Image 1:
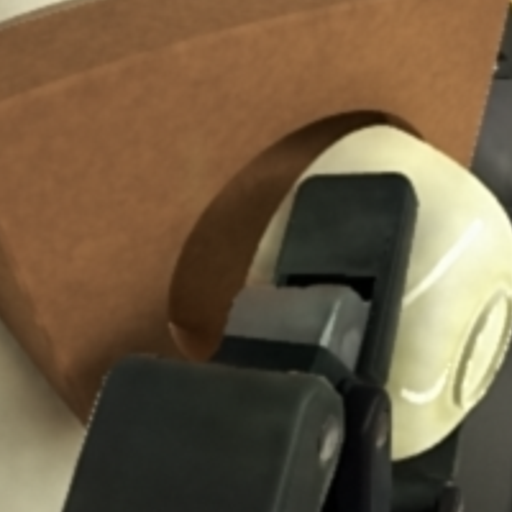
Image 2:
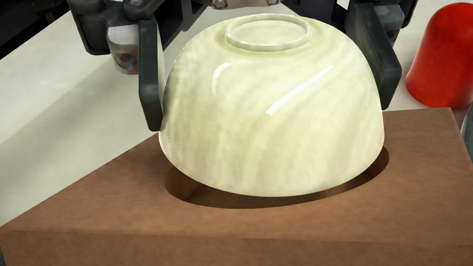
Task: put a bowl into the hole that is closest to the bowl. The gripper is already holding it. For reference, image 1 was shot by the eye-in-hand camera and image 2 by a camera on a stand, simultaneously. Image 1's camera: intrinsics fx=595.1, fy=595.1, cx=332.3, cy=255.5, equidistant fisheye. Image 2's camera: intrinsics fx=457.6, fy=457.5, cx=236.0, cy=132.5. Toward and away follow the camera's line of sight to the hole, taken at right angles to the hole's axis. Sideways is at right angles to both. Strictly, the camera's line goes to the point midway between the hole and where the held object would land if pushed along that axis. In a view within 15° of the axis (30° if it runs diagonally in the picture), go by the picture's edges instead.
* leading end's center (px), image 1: (350, 292)
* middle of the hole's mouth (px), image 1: (314, 257)
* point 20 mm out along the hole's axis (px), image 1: (363, 307)
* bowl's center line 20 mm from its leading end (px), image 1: (420, 321)
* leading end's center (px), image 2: (269, 124)
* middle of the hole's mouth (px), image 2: (273, 161)
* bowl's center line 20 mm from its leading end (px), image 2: (268, 77)
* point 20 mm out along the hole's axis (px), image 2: (266, 111)
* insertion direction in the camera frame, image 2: [0.15, 0.96, 0.25]
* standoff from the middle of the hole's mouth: 14.7 mm
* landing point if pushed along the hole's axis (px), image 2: (274, 161)
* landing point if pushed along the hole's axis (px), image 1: (315, 255)
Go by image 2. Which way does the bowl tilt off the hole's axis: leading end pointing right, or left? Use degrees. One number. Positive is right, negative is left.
-6
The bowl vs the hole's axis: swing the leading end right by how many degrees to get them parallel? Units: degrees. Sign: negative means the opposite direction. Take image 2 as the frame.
6
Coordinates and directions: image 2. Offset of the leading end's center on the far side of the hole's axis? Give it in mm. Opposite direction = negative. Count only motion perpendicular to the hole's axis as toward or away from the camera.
-0.3
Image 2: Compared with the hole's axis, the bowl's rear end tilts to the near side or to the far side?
near side
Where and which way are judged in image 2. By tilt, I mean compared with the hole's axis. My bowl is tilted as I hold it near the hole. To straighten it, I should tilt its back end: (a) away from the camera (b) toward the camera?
a
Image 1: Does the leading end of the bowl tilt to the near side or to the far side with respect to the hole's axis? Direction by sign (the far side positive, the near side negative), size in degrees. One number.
1
